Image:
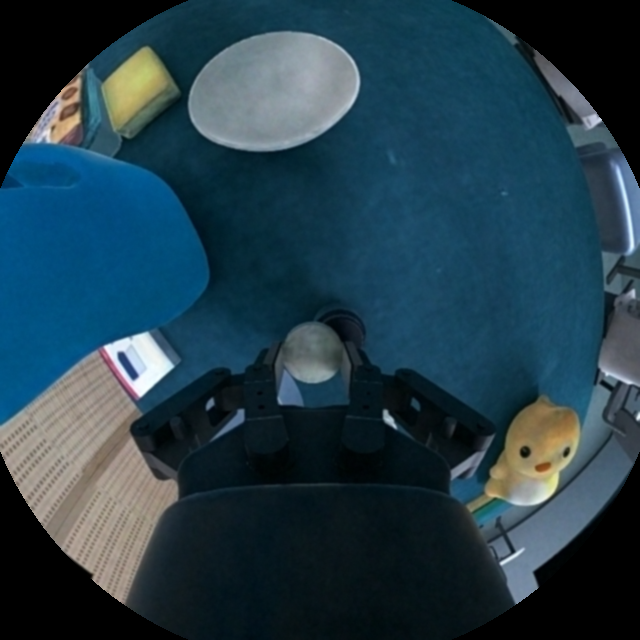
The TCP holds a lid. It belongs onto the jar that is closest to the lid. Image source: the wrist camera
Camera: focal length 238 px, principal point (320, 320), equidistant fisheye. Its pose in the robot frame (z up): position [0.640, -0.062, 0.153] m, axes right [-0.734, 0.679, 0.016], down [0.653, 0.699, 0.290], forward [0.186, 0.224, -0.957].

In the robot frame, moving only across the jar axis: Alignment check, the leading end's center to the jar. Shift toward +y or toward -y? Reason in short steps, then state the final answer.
Move to the right ≈ 20.1 mm, along [-0.81, 0.59, 0.00]
Move further from the camera ≈ -2.4 mm, along [0.59, 0.81, 0.00]
y: 20.1 × 0.59 + -2.4 × 0.81 = 9.9 mm
Answer: +y
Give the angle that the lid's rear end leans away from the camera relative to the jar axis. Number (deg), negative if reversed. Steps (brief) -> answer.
Leading end at (312, 350)
10 mm back along its center line: (312, 354)
If it were straight, that would be at (312, 356)
The difference has a component of 2.0 px nearer to the camera
At about 1.4 px/mm, that's 2.0 / 1.4 = 1.4 mm
Its rear end leans asin(1.4 / 10) = 8° that way, so its leading end points further from the camera
Answer: -8
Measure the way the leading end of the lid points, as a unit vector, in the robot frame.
[0.11, 0.10, -0.99]
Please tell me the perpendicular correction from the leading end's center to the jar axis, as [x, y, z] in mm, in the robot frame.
[-17.6, 9.9, 0.0]
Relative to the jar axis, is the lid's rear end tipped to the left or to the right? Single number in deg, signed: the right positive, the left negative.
2
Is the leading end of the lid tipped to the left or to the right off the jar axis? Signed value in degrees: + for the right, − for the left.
-2
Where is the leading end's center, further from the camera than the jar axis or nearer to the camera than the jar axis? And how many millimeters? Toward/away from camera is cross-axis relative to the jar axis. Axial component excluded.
2.4 mm further
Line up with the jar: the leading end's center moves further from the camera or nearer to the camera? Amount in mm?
2.4 mm nearer
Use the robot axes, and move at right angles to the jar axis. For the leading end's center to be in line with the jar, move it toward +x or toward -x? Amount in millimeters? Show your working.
Move to the right ≈ 20.1 mm, along [-0.81, 0.59, 0.00]
Move further from the camera ≈ -2.4 mm, along [0.59, 0.81, 0.00]
x: 20.1 × -0.81 + -2.4 × 0.59 = -17.7 mm
Answer: 17.7 mm -x
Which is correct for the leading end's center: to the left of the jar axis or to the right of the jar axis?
Left
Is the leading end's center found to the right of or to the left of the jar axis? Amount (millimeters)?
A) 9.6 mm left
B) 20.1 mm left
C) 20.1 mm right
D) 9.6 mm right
B
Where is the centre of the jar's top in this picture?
(340, 341)
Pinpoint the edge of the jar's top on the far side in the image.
(342, 363)
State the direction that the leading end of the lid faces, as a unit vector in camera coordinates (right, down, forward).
[-0.03, -0.15, 0.99]
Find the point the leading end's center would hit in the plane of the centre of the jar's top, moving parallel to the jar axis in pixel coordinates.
(312, 347)
